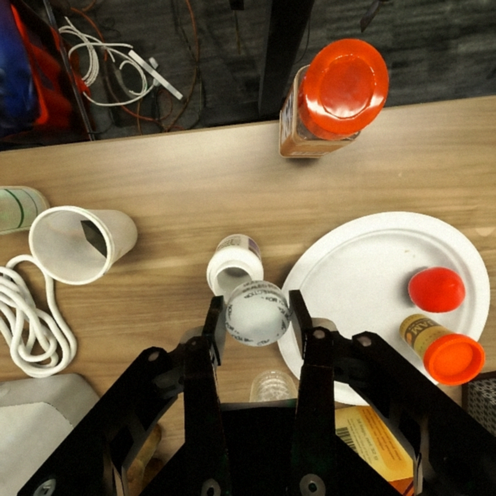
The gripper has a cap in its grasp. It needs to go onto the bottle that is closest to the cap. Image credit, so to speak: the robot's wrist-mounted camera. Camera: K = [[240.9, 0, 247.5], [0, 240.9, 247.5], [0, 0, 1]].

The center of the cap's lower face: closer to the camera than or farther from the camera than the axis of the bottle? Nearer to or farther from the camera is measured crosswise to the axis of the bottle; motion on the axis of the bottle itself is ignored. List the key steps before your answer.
Leading end at (256, 305), bottle at (233, 285)
Gap along the axis ≈ 17.5 mm
Pushed straight on, it lands at (256, 294)
Its miss has a component of 7.9 px farther from the camera
Scale that way ≈ 1.28 px/mm
Offset = 7.9 / 1.28 = 6.2 mm
Answer: farther

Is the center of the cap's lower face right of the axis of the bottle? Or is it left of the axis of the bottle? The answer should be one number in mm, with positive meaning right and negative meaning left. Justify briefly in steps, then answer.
Leading end at (256, 305), bottle at (233, 285)
Gap along the axis ≈ 17.5 mm
Pushed straight on, it lands at (256, 294)
Its miss has a component of 22.9 px right
Scale that way ≈ 1.38 px/mm
Offset = 22.9 / 1.38 = 16.6 mm
Answer: 16.6

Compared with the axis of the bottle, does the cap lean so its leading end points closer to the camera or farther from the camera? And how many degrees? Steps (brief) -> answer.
If it were straight, the cap would be seen about 27° from end-on
It's seen about 33° from end-on
Its rear end leans 33 - 27 = 6° farther from the camera, so its leading end points closer to the camera
Answer: 6° closer
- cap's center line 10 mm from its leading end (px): (257, 314)
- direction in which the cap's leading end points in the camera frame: [0.00, -0.33, 0.94]
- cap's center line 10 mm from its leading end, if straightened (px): (257, 313)
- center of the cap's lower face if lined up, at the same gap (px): (231, 295)
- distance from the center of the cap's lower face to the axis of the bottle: 17.8 mm
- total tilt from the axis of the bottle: 5°
